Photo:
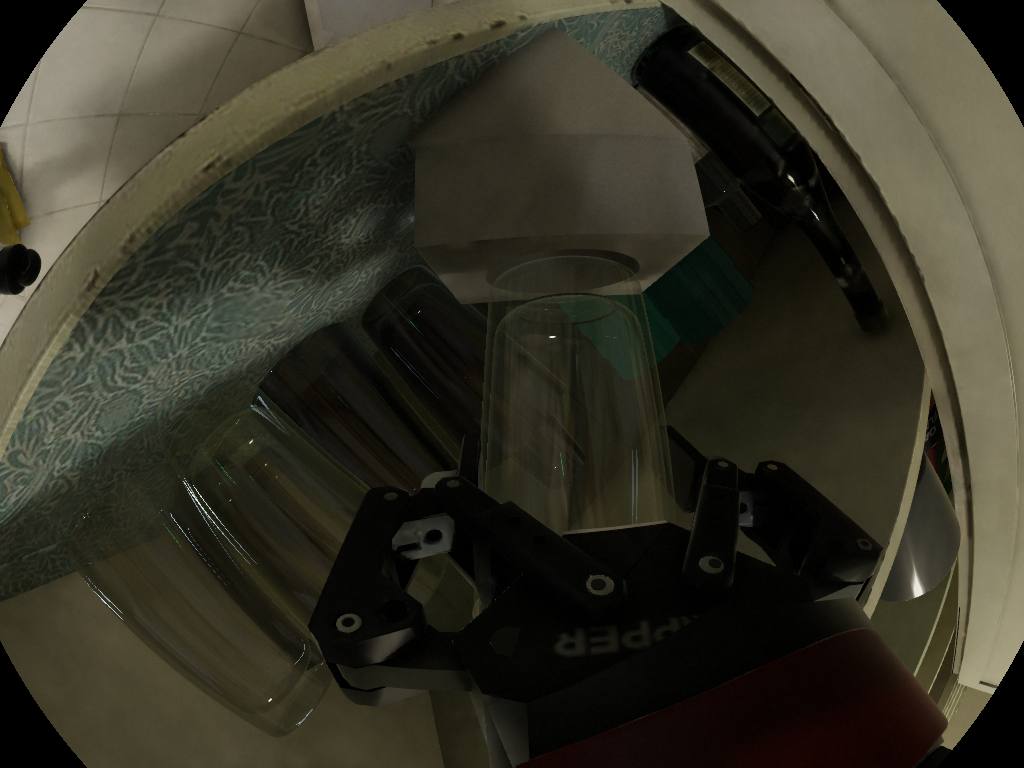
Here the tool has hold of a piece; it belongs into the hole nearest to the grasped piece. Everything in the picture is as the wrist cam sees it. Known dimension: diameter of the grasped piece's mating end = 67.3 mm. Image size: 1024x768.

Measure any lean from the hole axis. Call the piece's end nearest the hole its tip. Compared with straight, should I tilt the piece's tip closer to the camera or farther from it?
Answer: Closer to the camera.

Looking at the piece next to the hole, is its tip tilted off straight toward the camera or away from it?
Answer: Its tip is tilted off away from the camera.

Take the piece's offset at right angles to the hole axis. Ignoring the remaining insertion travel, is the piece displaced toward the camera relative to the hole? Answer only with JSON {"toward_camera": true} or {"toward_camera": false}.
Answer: {"toward_camera": true}
